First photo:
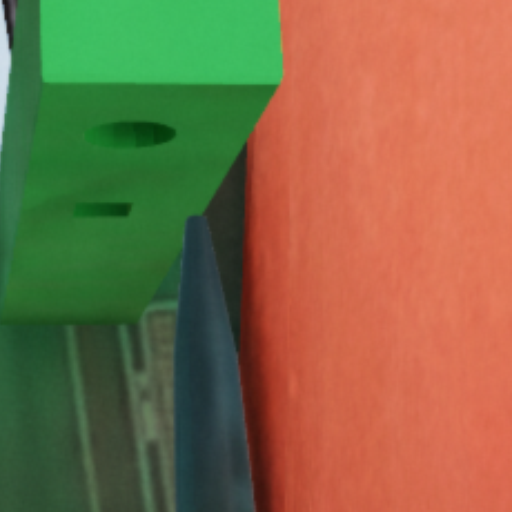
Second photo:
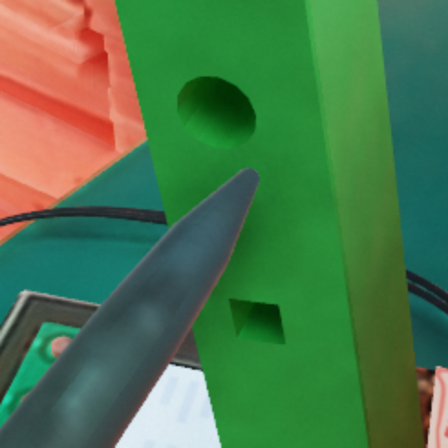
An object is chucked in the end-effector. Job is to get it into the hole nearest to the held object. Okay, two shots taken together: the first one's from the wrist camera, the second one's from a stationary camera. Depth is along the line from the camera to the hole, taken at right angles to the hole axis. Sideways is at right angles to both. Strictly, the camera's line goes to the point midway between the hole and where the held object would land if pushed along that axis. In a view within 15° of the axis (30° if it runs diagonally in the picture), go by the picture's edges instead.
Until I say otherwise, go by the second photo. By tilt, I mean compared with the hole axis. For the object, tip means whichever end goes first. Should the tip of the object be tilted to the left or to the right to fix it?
The tip should be tilted to the left.

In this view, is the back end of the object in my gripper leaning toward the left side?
Yes

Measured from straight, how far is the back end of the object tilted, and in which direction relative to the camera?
5°, toward the camera

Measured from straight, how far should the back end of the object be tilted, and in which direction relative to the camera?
5°, away from the camera

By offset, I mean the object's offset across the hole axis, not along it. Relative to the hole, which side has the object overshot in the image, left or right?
Right
